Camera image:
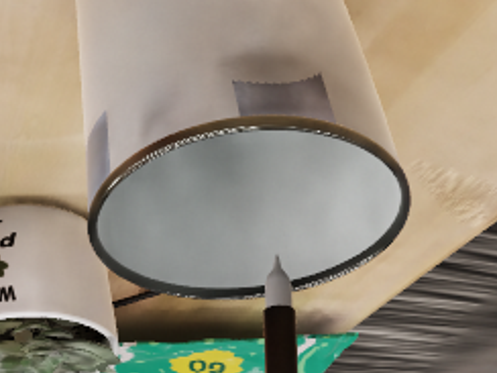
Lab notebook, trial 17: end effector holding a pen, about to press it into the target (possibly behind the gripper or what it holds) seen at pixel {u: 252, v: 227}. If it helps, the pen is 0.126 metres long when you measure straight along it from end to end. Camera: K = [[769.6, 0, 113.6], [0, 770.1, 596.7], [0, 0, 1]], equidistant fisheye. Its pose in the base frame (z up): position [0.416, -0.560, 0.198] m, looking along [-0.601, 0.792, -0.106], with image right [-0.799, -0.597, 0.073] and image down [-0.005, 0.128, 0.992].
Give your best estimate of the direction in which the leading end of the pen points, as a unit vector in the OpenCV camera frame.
[0.02, -1.00, 0.05]
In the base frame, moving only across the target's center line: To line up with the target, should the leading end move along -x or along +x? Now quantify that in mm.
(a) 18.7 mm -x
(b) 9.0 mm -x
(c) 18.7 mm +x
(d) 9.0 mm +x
d
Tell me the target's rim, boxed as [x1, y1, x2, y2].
[96, 130, 402, 298]
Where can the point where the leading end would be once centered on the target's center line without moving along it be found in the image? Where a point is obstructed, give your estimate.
(254, 240)
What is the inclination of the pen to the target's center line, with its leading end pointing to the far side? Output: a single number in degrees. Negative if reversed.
-1
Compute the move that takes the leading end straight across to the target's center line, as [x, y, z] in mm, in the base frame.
[9.0, -1.3, 0.0]
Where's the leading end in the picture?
(276, 254)
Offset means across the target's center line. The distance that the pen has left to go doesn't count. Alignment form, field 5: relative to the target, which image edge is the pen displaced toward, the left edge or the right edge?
Right edge
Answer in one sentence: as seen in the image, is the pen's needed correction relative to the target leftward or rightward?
Its needed correction is leftward.
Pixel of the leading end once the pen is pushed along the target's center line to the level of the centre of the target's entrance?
(274, 242)
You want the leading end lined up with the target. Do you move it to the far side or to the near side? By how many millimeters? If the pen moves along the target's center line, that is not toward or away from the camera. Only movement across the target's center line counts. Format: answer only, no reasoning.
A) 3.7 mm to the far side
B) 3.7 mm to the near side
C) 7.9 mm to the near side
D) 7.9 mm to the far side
C
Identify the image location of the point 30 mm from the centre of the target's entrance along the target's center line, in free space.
(271, 344)
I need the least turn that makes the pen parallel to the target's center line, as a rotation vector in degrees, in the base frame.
[6, -3, 0]
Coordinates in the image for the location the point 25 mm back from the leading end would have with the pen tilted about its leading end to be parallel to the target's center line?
(292, 349)
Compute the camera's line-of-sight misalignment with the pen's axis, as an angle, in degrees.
61°
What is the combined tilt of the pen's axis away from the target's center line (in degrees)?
6°
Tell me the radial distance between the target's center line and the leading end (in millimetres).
9.1 mm
